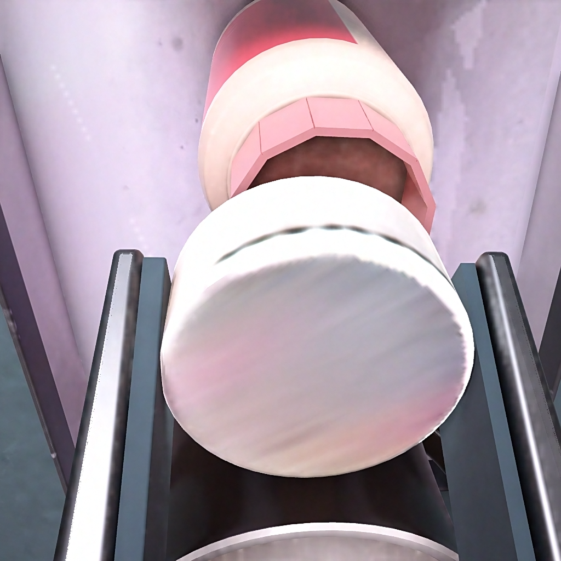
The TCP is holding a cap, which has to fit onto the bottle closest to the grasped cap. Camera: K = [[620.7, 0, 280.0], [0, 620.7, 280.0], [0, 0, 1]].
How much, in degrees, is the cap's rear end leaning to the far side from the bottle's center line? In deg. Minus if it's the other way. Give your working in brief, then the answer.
If it were straight, the cap would be seen about 35° from end-on
It's seen about 37° from end-on
Its rear end leans 37 - 35 = 2° to the far side, so its leading end points to the near side
Answer: 2

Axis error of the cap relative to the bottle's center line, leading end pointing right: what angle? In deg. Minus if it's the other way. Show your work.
Leading end at (306, 294)
10 mm back along its center line: (312, 336)
If it were straight, that would be at (312, 334)
The difference has a component of 0.6 px left
At about 7.09 px/mm, that's 0.6 / 7.09 = 0.1 mm
Its rear end leans asin(0.1 / 10) = 1° that way, so its leading end points right
Answer: 1

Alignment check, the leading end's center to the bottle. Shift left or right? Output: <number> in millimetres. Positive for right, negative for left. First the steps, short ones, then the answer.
Leading end at (306, 294), bottle at (332, 226)
Gap along the axis ≈ 13.4 mm
Pushed straight on, it lands at (299, 250)
Its miss has a component of 36.7 px left
Scale that way ≈ 5.87 px/mm
Offset = 36.7 / 5.87 = 6.3 mm
Answer: 6.3

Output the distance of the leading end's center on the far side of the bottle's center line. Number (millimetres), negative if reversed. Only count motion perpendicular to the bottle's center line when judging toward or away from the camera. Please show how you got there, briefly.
Leading end at (306, 294), bottle at (332, 226)
Gap along the axis ≈ 13.4 mm
Pushed straight on, it lands at (299, 250)
Its miss has a component of 16.4 px to the far side
Scale that way ≈ 5.08 px/mm
Offset = 16.4 / 5.08 = 3.2 mm
Answer: 3.2
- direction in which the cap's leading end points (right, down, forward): [-0.05, -0.57, 0.82]
